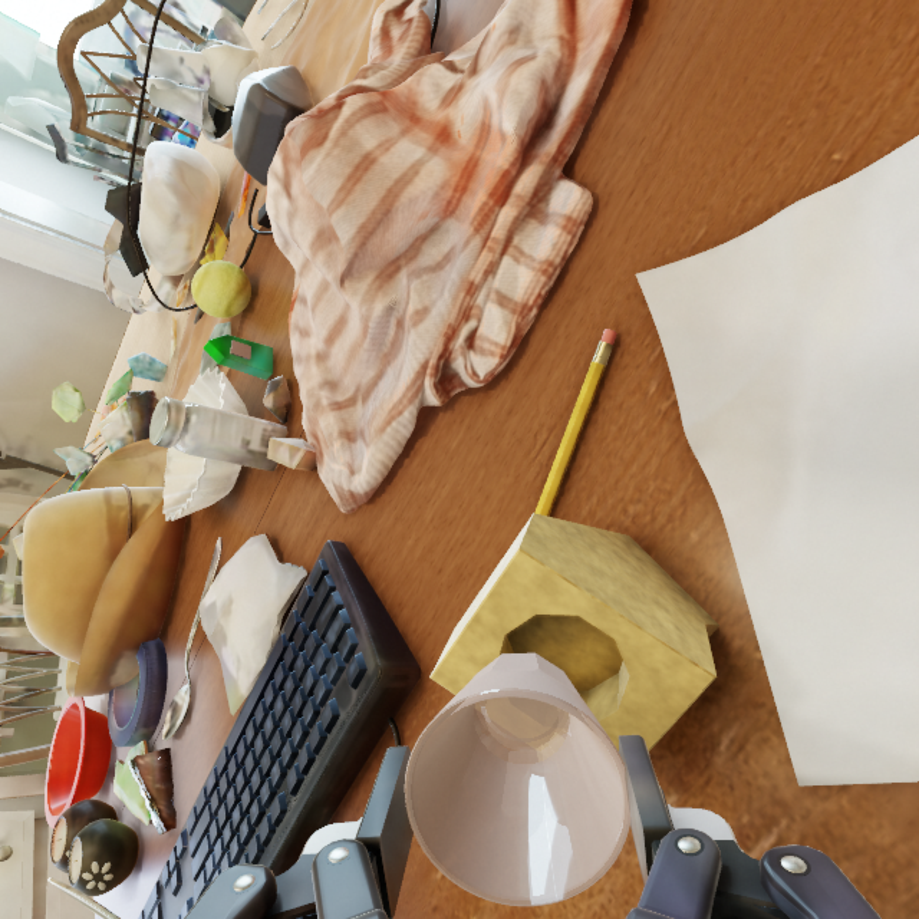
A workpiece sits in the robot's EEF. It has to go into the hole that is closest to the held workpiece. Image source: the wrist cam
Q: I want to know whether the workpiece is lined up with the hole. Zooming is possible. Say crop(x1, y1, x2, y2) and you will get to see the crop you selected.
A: crop(340, 529, 730, 919)
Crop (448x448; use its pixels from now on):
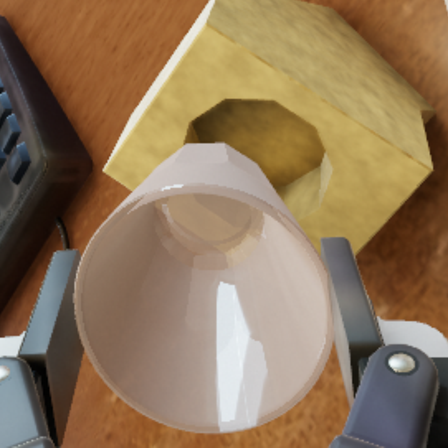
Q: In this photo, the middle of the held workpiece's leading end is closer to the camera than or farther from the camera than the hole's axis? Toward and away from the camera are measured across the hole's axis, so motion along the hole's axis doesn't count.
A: farther
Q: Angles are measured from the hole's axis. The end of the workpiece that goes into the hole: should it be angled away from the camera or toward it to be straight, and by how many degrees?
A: Toward the camera, 11°
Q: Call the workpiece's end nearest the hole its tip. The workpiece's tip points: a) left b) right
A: a
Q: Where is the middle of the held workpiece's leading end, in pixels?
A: (209, 197)
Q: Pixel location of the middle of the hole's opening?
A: (253, 165)
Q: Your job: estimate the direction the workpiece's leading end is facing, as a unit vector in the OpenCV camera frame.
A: [0.12, -0.08, 0.99]
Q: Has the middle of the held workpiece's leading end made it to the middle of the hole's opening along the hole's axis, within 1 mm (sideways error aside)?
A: no
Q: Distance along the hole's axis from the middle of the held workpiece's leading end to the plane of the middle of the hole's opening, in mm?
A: 16.1 mm
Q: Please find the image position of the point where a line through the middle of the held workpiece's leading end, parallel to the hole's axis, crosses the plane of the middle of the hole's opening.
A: (217, 167)
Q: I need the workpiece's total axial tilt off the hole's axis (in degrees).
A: 12°
